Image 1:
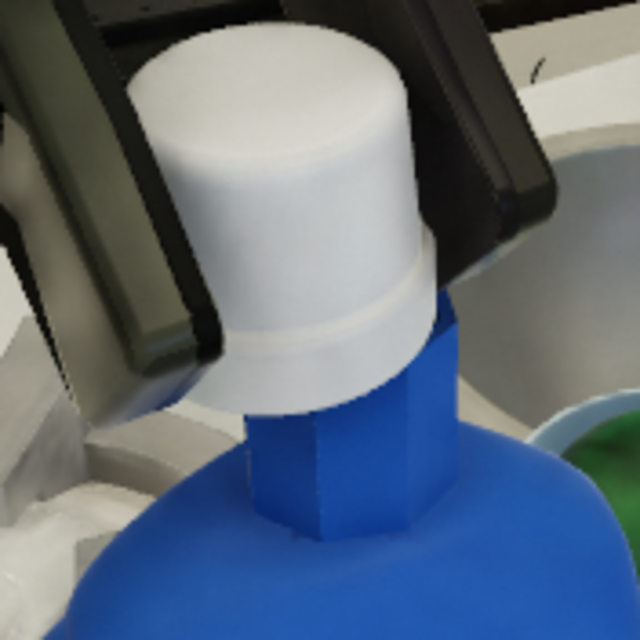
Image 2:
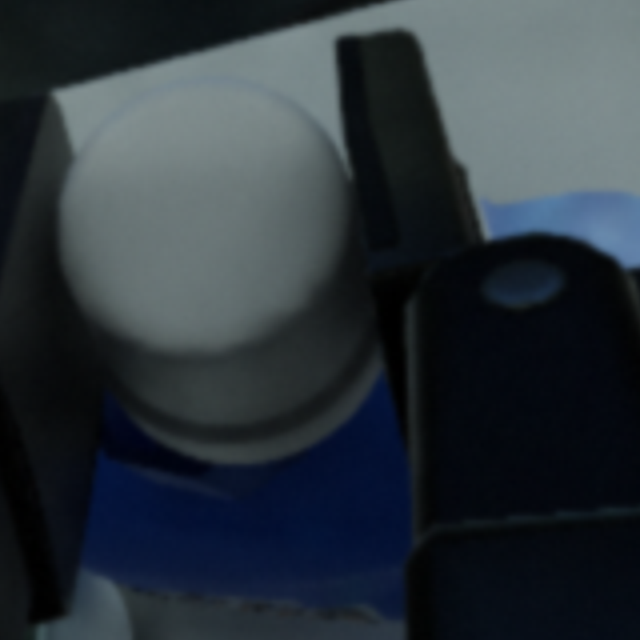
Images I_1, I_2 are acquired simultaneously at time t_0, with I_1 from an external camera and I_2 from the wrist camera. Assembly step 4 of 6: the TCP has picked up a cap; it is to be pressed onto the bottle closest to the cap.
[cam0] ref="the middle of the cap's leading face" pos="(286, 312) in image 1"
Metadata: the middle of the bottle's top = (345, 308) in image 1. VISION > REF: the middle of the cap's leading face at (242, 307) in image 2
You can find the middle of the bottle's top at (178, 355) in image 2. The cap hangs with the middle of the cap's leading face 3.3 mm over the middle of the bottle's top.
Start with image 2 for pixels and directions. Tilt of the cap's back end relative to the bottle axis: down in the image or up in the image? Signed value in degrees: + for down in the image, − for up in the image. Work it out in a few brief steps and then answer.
Leading end at (242, 307)
20 mm back along its center line: (206, 221)
If it were straight, that would be at (190, 248)
The difference has a component of 26.7 px up in the image
At about 13.67 px/mm, that's 26.7 / 13.67 = 2.0 mm
Its back end leans asin(2.0 / 20) = 6° that way, so its leading end points down in the image
Answer: -6

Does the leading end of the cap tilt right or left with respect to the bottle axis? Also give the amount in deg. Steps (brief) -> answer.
Leading end at (242, 307)
20 mm back along its center line: (206, 221)
If it were straight, that would be at (190, 248)
The difference has a component of 15.8 px right
At about 13.53 px/mm, that's 15.8 / 13.53 = 1.2 mm
Its back end leans asin(1.2 / 20) = 3° that way, so its leading end points left
Answer: 3° left

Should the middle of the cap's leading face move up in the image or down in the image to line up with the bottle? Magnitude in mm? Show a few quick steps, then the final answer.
Leading end at (242, 307), bottle at (178, 355)
Gap along the axis ≈ 3.3 mm
Pushed straight on, it lands at (250, 316)
Its miss has a component of 36.5 px up in the image
Scale that way ≈ 11.91 px/mm
Offset = 36.5 / 11.91 = 3.1 mm
Answer: 3.1 mm down

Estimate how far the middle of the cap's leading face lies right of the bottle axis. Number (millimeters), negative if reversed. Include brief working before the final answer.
Leading end at (242, 307), bottle at (178, 355)
Gap along the axis ≈ 3.3 mm
Pushed straight on, it lands at (250, 316)
Its miss has a component of 71.7 px right
Scale that way ≈ 11.47 px/mm
Offset = 71.7 / 11.47 = 6.3 mm
Answer: +6.3
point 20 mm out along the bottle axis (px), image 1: (337, 111)
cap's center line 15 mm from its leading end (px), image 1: (272, 171)
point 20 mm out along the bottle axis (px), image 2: (116, 305)
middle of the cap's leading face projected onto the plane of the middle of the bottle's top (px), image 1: (288, 344)
